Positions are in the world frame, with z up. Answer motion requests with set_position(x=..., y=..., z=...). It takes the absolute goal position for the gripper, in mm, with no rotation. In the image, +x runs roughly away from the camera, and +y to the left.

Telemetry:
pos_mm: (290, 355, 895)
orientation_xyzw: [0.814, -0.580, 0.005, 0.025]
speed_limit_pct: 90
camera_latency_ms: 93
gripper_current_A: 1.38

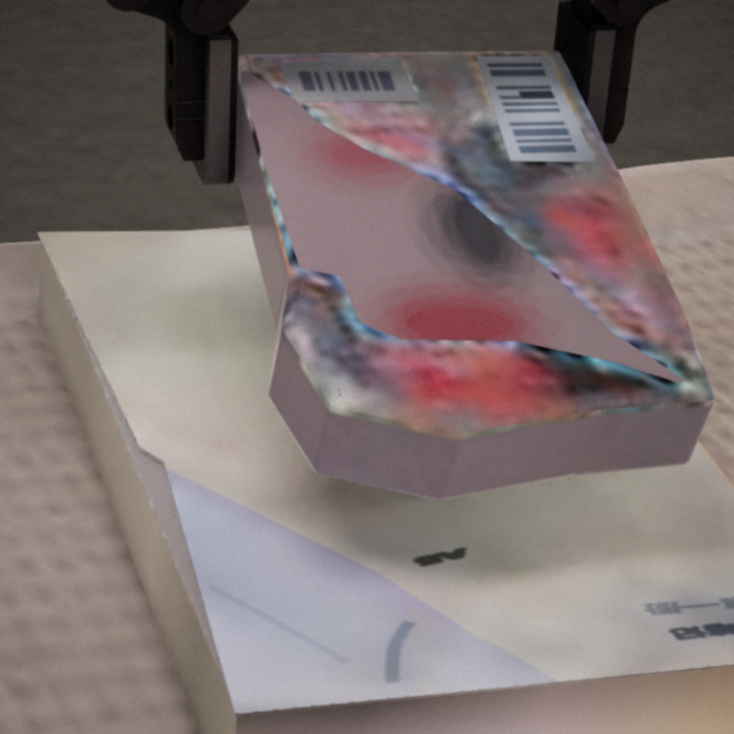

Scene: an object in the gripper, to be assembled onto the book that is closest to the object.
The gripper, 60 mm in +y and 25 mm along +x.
set_position(x=315, y=415, z=895)
